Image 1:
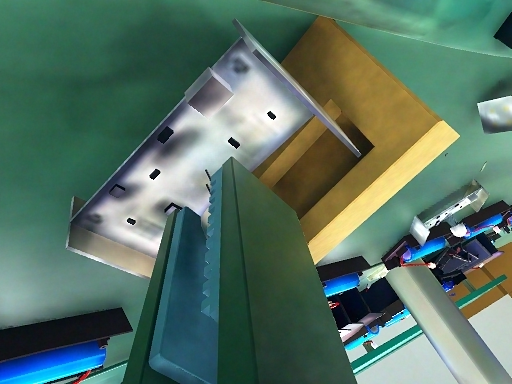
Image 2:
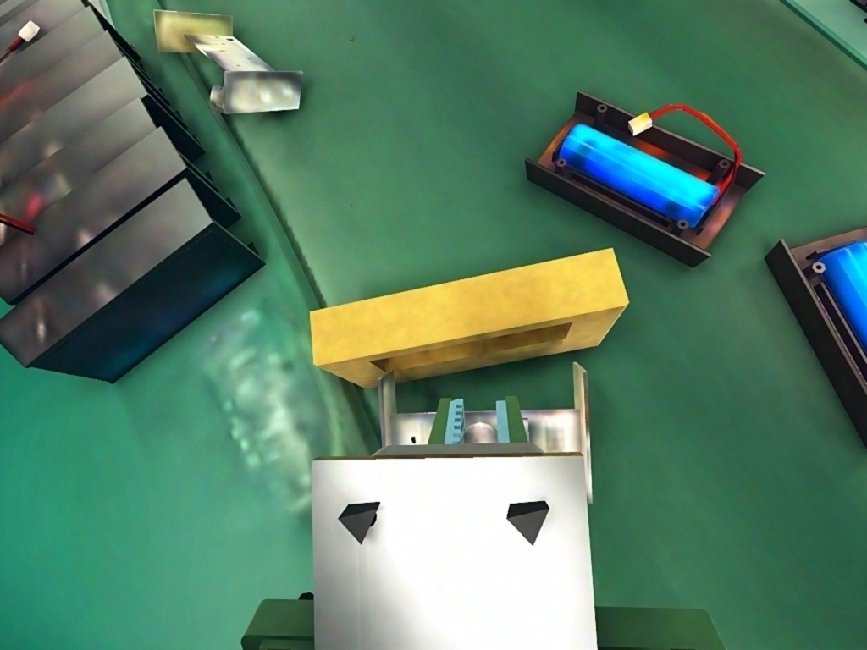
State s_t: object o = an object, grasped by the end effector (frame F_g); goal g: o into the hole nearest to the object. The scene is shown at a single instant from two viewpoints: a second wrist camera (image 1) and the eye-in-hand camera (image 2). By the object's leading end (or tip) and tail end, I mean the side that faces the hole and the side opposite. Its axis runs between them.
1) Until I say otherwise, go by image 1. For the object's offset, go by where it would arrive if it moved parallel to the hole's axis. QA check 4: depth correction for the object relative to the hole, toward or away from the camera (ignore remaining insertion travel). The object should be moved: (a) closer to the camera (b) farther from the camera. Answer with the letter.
b

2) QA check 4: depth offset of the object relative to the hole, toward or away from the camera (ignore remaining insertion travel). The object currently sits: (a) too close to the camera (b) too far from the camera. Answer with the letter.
a

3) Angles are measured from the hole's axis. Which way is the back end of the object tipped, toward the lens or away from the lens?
Away from the lens

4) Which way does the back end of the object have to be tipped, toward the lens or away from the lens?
Toward the lens

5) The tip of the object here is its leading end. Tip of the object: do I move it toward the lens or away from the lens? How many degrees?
Away from the lens, 9.7°

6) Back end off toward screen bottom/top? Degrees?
Toward screen top, 19.8°

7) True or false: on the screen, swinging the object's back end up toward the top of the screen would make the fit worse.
True

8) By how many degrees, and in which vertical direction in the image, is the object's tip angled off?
19.8° down

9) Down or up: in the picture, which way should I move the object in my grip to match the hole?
up
